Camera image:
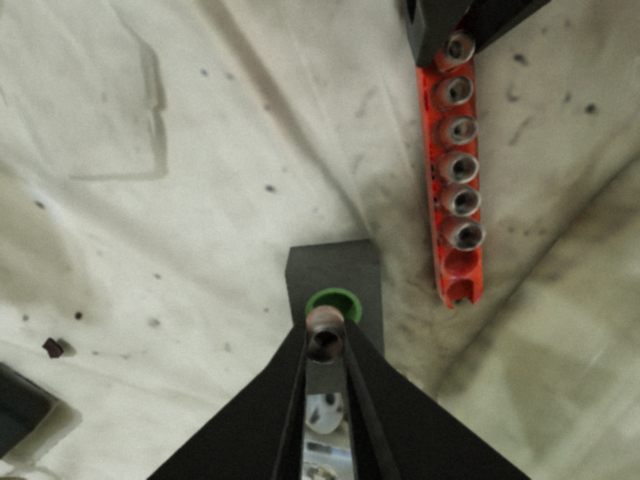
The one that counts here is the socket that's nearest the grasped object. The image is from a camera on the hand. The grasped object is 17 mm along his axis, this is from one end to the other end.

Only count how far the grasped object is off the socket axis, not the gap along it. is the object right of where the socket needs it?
no
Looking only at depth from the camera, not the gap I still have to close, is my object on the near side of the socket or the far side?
It's on the near side.
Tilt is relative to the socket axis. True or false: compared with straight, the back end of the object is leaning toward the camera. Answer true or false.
true
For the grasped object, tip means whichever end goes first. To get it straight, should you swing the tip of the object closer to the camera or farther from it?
closer
